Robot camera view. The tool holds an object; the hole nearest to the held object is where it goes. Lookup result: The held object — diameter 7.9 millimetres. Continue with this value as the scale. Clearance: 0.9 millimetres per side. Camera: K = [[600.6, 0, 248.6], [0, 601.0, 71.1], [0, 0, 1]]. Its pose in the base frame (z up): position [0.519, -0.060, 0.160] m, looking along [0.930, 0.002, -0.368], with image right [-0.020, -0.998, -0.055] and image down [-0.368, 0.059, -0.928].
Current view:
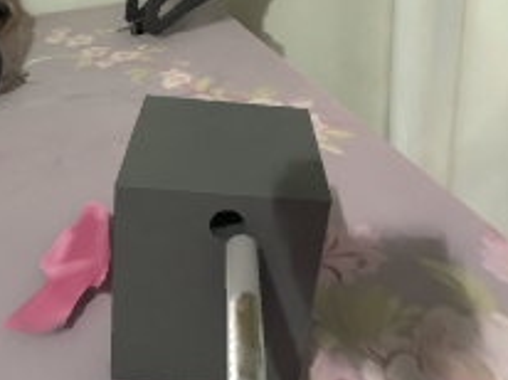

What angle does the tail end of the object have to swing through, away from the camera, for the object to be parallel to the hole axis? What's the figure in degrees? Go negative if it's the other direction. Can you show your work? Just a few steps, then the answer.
If it were straight, the object would be seen about 38° from end-on
It's seen about 42° from end-on
Its tail end leans 42 - 38 = 4° farther from the camera, so its leading end points closer to the camera
Final answer: -4
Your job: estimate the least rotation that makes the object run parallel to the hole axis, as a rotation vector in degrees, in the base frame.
[0, 4, -1]
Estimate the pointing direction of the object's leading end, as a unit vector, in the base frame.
[1.00, 0.02, 0.07]
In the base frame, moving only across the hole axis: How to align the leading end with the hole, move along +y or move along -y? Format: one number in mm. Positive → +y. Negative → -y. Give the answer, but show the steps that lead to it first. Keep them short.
Move right ≈ -3.7 mm, along [0.00, -1.00, -0.07]
Move farther from the camera ≈ -2.9 mm, along [0.00, 0.07, -1.00]
y: -3.7 × -1.0 + -2.9 × 0.07 = 3.5 mm
Final answer: 3.5
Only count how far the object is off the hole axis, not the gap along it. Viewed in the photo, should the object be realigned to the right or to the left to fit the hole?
Left
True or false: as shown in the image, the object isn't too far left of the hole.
True
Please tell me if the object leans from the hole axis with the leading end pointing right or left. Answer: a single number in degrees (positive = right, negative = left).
-1
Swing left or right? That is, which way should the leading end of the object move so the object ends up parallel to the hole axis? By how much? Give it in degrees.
1 degree right
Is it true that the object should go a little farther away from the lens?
No
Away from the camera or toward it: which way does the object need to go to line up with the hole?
toward
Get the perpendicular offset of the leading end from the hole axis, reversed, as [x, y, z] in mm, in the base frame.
[0.0, 3.5, 3.1]
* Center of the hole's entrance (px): [227, 225]
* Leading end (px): [241, 246]
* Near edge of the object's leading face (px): [241, 234]
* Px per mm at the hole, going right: 3.7
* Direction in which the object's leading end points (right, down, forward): [-0.04, -0.43, 0.90]
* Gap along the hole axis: 5.1 mm
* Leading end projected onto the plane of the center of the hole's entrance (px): [241, 234]
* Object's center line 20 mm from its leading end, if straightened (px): [242, 301]
